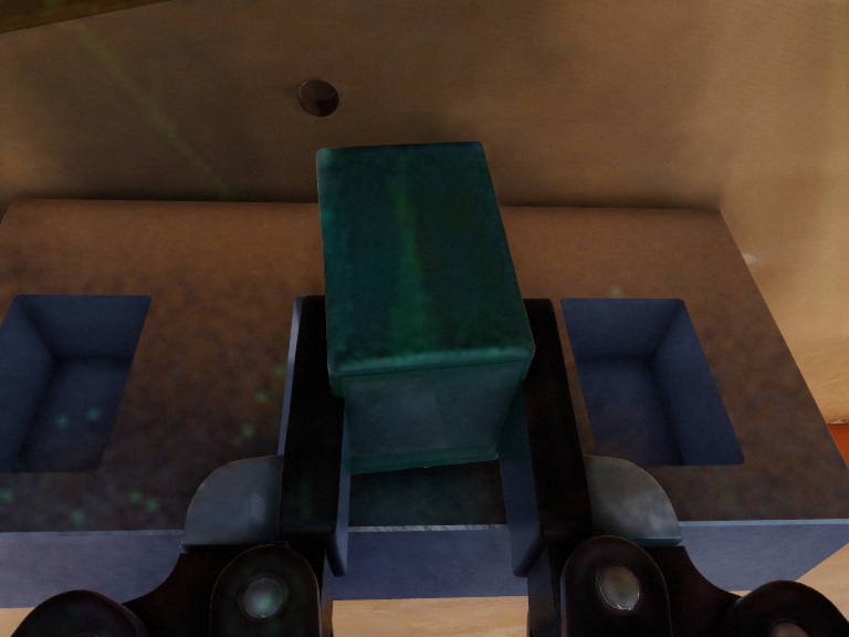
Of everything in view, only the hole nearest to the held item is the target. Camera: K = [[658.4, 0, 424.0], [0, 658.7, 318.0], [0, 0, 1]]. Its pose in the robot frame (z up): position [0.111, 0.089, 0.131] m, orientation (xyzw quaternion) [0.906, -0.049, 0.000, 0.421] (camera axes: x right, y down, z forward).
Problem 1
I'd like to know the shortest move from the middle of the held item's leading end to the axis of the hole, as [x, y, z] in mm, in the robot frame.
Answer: [-10.0, 1.4, -3.1]

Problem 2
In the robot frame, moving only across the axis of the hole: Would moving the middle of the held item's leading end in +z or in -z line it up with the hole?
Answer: -z

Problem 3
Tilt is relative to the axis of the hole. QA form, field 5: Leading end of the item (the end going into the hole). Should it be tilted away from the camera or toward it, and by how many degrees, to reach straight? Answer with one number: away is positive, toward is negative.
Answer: -5°

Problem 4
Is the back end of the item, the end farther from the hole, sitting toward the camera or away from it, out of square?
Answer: Toward the camera

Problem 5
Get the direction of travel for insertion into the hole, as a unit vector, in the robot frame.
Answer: [-0.14, -0.99, 0.00]

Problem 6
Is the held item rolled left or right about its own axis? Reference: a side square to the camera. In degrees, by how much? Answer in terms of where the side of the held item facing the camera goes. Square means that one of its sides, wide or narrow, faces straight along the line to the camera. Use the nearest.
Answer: 9 deg right

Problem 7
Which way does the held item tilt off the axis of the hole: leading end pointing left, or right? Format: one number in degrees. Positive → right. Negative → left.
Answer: 1

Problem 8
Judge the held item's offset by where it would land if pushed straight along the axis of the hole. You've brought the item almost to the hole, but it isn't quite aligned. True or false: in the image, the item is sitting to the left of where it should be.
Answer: False

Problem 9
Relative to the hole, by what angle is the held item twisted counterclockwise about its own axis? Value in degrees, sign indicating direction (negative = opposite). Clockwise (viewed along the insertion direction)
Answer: 5

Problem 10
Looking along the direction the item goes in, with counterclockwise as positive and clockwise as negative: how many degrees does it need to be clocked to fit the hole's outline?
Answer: -5°

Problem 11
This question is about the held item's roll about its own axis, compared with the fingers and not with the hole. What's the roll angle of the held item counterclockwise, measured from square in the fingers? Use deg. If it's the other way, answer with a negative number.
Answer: 5

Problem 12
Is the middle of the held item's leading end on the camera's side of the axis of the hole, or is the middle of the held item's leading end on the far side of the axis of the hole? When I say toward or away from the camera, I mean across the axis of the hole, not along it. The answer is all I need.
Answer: camera's side

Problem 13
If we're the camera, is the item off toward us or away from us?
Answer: toward us
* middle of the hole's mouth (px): [358, 373]
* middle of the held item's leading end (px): [409, 370]
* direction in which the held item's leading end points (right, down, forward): [-0.04, 0.57, 0.82]
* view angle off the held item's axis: 30 deg
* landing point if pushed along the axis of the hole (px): [408, 386]
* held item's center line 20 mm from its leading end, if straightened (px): [413, 301]
